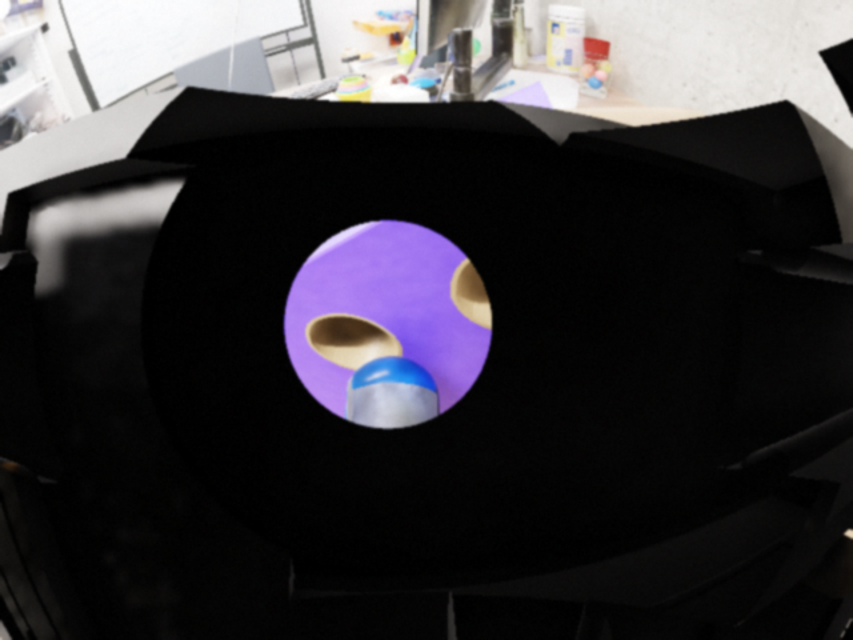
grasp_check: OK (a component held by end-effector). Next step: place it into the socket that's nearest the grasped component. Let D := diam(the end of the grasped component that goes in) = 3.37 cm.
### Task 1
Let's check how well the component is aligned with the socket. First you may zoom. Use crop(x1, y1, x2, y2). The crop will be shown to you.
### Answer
crop(250, 230, 510, 490)
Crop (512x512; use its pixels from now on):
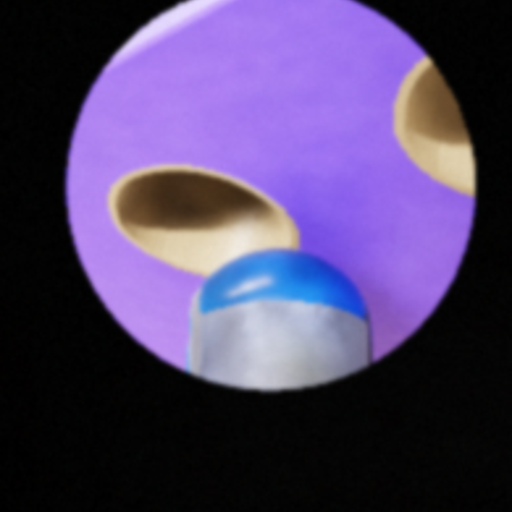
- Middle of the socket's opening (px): (202, 227)
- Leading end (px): (278, 263)
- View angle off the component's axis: 61.3°
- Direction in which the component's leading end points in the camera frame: [-0.05, -0.82, 0.57]
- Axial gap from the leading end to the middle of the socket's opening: 3.0 mm
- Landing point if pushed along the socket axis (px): (280, 250)
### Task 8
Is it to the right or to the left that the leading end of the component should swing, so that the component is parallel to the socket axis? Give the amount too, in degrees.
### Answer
10.8° right
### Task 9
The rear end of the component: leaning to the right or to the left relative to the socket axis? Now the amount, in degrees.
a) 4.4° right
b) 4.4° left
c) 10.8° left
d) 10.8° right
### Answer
d
